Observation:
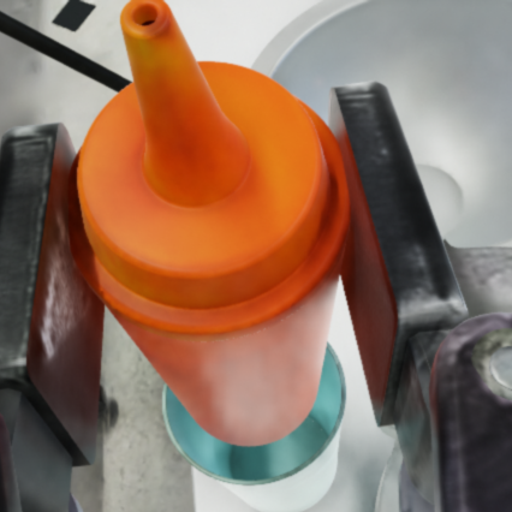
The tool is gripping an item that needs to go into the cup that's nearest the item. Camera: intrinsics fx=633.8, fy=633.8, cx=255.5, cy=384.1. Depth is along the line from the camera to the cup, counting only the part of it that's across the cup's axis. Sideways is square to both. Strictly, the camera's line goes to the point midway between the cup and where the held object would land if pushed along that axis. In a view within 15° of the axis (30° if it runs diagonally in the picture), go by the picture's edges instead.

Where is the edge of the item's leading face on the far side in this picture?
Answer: (224, 319)
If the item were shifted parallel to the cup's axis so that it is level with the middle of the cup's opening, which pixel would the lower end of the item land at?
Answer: (252, 385)
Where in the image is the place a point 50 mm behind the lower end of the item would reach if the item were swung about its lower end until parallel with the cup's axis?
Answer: (205, 274)
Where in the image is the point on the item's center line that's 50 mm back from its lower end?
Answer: (231, 303)
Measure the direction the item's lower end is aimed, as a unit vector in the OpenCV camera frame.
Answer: [0.05, 0.25, 0.97]
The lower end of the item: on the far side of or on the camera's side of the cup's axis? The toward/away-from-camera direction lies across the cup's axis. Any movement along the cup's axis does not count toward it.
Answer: Far side
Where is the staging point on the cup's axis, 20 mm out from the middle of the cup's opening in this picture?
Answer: (238, 361)
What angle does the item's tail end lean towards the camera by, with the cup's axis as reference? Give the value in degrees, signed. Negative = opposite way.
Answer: 8
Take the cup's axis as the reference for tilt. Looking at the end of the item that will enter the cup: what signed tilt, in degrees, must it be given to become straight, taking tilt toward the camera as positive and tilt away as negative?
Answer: 8°
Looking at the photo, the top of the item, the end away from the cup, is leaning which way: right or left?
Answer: right
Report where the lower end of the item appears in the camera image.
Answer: (250, 379)
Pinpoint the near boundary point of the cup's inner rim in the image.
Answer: (286, 472)
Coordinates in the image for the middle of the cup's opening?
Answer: (252, 392)
